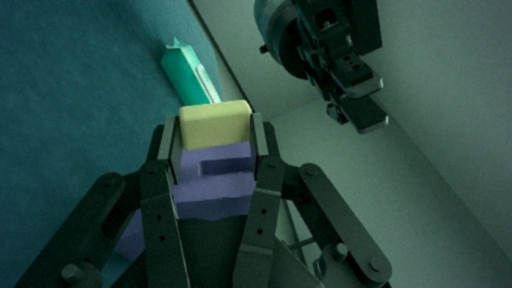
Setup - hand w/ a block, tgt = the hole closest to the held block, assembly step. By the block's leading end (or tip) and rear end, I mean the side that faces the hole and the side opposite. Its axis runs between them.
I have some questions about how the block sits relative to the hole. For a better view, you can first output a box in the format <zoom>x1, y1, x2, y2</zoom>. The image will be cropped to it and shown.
<zoom>150, 80, 300, 230</zoom>
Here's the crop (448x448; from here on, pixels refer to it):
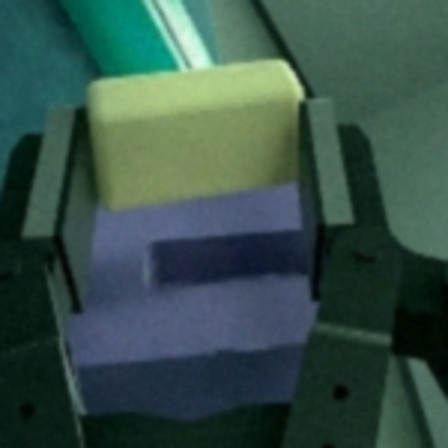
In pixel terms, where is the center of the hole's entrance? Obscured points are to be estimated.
[236, 257]
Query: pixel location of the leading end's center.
[199, 182]
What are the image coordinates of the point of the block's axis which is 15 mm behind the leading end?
[194, 122]
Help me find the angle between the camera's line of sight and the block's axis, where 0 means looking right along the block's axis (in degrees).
56
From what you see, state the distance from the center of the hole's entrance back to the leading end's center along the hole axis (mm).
28.4
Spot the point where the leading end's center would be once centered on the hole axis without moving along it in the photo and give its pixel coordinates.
[229, 163]
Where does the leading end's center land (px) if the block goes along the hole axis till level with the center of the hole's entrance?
[209, 277]
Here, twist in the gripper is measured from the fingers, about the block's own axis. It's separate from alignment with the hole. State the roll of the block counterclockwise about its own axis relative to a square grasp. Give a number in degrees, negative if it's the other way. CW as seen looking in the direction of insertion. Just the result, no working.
+11
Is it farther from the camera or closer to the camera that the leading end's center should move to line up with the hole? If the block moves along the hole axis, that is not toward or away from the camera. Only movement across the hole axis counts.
farther
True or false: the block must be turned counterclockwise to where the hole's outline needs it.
False
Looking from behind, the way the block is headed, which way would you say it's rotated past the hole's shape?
Counterclockwise.
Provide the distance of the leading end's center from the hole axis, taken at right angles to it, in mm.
9.4
